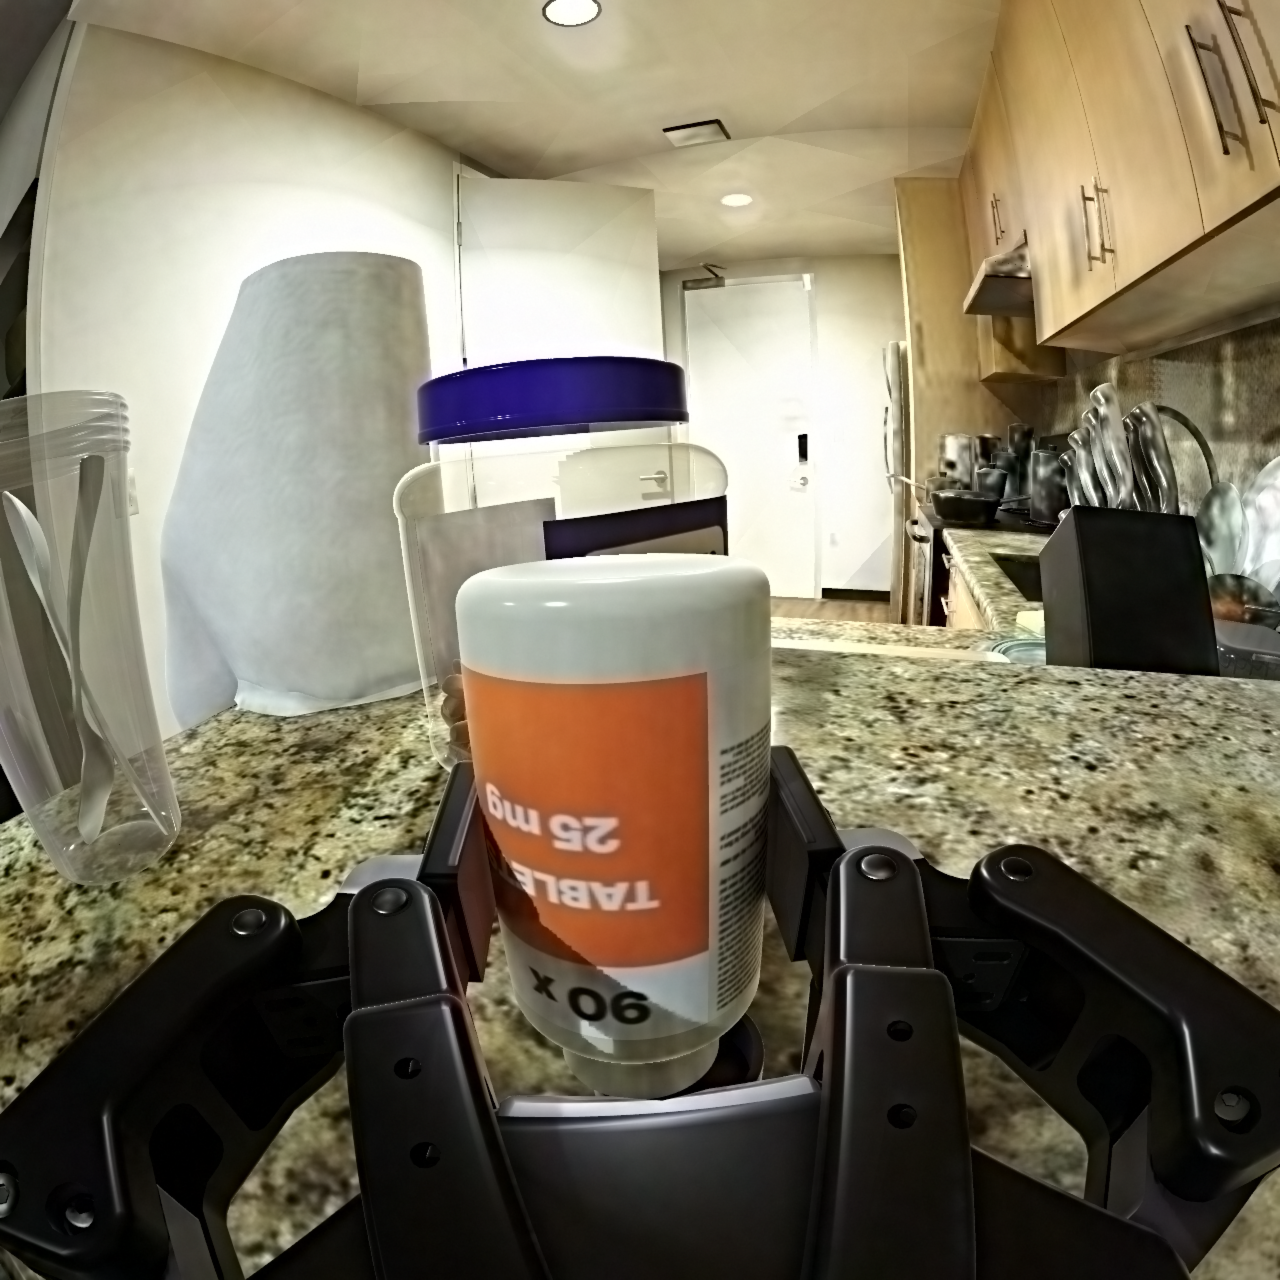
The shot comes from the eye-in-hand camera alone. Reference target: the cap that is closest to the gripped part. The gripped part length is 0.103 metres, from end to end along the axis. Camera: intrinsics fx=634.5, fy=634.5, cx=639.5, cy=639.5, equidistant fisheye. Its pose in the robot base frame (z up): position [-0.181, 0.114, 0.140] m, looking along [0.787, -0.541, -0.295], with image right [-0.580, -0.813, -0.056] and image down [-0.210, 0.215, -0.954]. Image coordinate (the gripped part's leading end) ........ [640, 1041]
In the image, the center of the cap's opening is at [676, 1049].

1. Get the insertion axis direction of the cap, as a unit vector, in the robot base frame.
[0.00, 0.00, -1.00]
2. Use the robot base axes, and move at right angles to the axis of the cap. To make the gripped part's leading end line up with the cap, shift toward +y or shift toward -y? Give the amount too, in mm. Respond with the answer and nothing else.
6.4 mm -y
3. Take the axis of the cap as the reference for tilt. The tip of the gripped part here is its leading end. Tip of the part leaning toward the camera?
Yes
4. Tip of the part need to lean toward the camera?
No
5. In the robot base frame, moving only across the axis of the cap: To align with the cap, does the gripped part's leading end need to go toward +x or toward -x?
-x
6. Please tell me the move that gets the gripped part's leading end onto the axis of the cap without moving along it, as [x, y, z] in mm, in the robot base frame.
[-4.4, -6.4, 0.0]
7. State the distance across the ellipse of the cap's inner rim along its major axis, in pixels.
155
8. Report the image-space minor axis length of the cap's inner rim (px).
118
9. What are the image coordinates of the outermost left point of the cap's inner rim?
[597, 1053]
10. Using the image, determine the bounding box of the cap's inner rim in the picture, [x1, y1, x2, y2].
[598, 994, 753, 1112]
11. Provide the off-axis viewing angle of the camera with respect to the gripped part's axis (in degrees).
42
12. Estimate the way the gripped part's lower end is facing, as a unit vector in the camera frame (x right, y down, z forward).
[0.05, 0.98, 0.20]
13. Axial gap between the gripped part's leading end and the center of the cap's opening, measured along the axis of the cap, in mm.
4.2 mm
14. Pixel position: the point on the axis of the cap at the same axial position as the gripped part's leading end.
[675, 1038]
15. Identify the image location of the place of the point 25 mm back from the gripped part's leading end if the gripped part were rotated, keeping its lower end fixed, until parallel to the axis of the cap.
[633, 968]
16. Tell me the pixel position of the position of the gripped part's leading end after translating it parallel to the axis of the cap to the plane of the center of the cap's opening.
[641, 1051]
